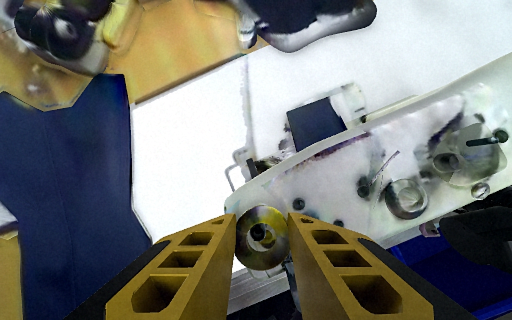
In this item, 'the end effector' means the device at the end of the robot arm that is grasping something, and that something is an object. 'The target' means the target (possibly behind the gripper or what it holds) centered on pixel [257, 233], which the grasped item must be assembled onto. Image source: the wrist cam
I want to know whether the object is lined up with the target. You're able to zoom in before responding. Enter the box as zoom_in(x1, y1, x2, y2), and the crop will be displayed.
zoom_in(230, 190, 330, 290)
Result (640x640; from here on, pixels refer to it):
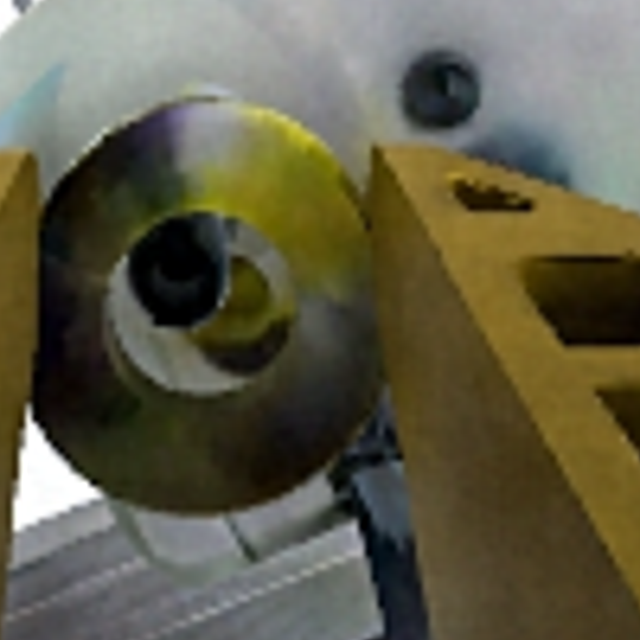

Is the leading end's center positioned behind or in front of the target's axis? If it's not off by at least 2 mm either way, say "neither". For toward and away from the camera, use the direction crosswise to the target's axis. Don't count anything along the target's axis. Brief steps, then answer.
Leading end at (198, 290), target at (177, 279)
Gap along the axis ≈ 9.3 mm
Pushed straight on, it lands at (199, 254)
Its miss has a component of 26.0 px toward the viewer
Scale that way ≈ 9.78 px/mm
Offset = 26.0 / 9.78 = 2.7 mm
Answer: in front
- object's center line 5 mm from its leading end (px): (198, 311)
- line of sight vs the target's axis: 21 degrees
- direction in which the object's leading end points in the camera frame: [0.04, 0.11, 0.99]
